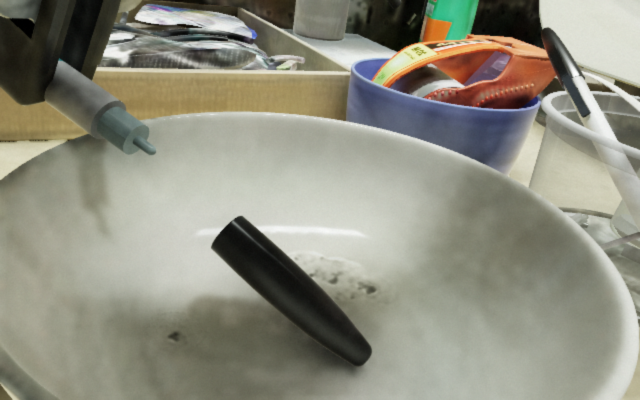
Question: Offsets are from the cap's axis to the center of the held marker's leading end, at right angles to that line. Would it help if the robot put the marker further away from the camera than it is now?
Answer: Yes
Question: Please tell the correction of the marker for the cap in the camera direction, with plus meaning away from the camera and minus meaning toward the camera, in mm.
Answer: +5.3 mm
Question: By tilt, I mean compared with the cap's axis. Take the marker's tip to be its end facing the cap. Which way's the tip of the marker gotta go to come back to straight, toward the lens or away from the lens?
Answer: Away
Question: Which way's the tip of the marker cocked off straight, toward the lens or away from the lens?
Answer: Toward
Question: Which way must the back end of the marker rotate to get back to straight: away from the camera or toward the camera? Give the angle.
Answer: Toward the camera, 5°
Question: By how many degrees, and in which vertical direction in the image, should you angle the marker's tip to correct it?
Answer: 6° down
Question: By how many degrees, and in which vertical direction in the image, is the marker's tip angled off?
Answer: 6° up
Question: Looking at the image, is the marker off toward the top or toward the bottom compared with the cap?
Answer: It's off toward the top of the image.
